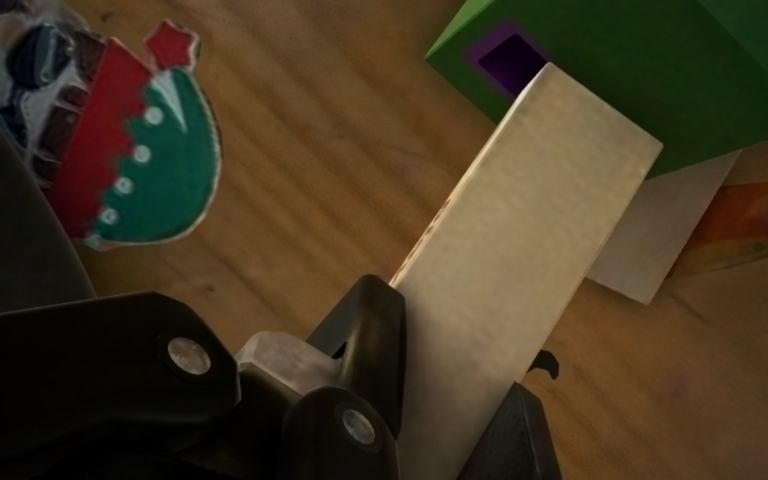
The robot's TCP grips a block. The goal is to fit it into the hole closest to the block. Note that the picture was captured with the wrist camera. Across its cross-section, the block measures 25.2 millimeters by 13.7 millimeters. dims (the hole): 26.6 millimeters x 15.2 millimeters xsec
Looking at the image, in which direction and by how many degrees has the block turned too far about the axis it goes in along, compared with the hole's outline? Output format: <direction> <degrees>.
counterclockwise 12
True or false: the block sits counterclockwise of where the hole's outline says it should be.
True.
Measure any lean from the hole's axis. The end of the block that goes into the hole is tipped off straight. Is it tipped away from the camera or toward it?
toward
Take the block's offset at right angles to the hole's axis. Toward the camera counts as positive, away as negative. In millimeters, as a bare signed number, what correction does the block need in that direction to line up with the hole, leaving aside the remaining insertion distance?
-13.1
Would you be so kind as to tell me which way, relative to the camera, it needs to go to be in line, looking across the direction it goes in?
Away from the camera
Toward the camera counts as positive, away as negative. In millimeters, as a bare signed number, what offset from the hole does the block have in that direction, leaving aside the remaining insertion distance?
13.1
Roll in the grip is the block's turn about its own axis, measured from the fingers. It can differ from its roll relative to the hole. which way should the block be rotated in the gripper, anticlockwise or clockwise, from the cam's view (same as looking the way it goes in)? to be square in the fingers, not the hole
clockwise
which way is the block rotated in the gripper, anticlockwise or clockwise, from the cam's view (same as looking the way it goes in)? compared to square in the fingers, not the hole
anticlockwise
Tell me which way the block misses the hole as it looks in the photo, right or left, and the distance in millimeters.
Right, 10.3 millimeters
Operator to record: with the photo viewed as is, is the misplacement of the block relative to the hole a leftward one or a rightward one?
Rightward
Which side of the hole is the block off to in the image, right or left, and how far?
Right, 10.3 mm
